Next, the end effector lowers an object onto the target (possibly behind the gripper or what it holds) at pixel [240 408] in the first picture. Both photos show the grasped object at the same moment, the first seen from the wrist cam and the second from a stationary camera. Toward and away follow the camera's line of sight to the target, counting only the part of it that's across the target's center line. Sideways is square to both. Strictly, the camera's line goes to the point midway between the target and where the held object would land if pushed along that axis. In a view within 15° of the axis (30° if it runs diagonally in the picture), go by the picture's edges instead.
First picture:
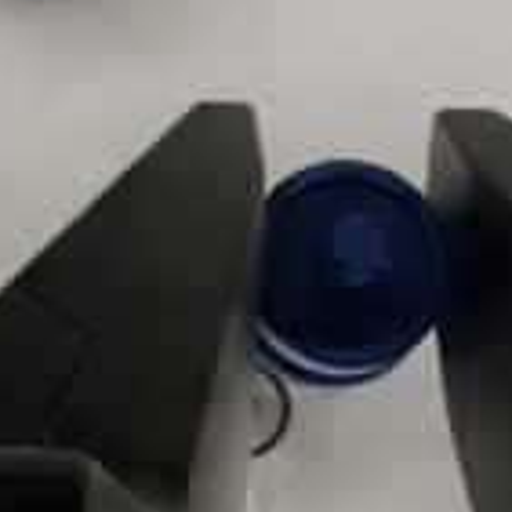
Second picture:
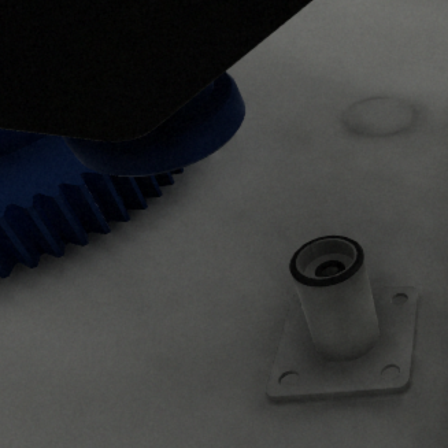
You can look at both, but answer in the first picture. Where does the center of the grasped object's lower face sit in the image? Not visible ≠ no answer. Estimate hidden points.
(326, 289)
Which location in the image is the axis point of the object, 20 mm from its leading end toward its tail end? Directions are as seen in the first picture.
(358, 250)
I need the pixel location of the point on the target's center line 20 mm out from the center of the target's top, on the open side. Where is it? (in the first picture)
(257, 424)
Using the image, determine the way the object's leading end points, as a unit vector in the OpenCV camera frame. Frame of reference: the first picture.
[-0.02, 0.34, 0.94]
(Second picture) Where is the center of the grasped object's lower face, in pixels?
(165, 128)
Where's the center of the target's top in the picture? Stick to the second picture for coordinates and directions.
(326, 257)
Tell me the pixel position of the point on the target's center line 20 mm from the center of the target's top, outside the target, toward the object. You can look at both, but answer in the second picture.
(289, 119)
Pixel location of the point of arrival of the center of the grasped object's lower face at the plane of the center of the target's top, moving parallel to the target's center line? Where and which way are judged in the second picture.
(227, 273)
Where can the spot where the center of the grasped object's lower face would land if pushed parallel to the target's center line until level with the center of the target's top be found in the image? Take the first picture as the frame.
(299, 292)
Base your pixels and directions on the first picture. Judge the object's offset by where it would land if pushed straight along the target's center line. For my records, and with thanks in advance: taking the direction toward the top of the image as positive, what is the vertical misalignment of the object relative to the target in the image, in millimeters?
+9 mm
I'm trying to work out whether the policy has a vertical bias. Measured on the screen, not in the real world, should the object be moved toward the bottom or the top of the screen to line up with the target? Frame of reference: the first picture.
Bottom
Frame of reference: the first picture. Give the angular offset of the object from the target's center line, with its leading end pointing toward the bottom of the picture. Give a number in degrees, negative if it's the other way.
6
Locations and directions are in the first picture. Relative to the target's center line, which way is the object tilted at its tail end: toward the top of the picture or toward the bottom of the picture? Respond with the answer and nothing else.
Up
